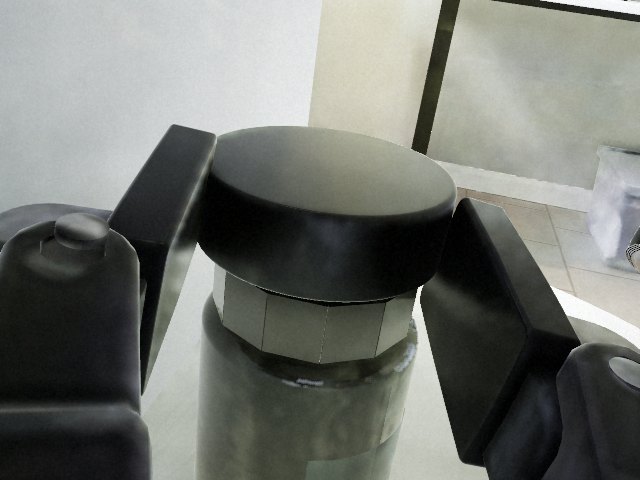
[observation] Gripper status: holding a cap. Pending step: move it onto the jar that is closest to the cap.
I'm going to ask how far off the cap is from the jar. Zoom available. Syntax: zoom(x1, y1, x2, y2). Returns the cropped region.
zoom(110, 70, 490, 450)
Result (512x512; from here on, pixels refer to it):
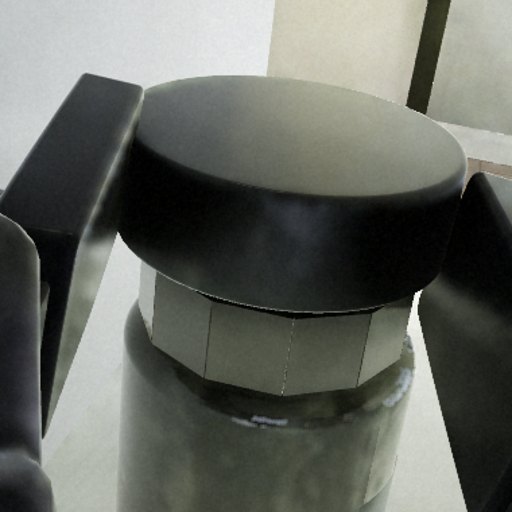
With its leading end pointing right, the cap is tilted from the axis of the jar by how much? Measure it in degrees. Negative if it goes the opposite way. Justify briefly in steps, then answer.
Leading end at [280, 226]
10 mm back along its center line: [289, 157]
If it were straight, that would be at [290, 156]
The difference has a component of 0.8 px left
At about 7.76 px/mm, that's 0.8 / 7.76 = 0.1 mm
Its tail end leans asin(0.1 / 10) = 1° that way, so its leading end points right
Answer: 1
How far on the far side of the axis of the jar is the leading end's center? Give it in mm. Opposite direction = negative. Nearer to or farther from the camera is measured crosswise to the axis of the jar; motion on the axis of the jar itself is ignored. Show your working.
Leading end at [280, 226], jar at [283, 243]
Gap along the axis ≈ 3.6 mm
Pushed straight on, it lands at [277, 250]
Its miss has a component of 7.0 px closer to the camera
Scale that way ≈ 3.28 px/mm
Offset = 7.0 / 3.28 = 2.1 mm
Answer: -2.1
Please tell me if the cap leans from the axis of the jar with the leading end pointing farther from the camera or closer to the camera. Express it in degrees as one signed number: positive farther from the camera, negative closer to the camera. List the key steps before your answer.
If it were straight, the cap would be seen about 65° from end-on
It's seen about 64° from end-on
Its tail end leans 65 - 64 = 1° closer to the camera, so its leading end points farther from the camera
Answer: 1
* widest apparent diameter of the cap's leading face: 333 px
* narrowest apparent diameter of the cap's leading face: 148 px
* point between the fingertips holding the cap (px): [287, 196]
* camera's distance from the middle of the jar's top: 11.3 cm
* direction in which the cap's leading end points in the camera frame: [-0.12, 0.89, 0.44]
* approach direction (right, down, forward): [-0.13, 0.89, 0.43]
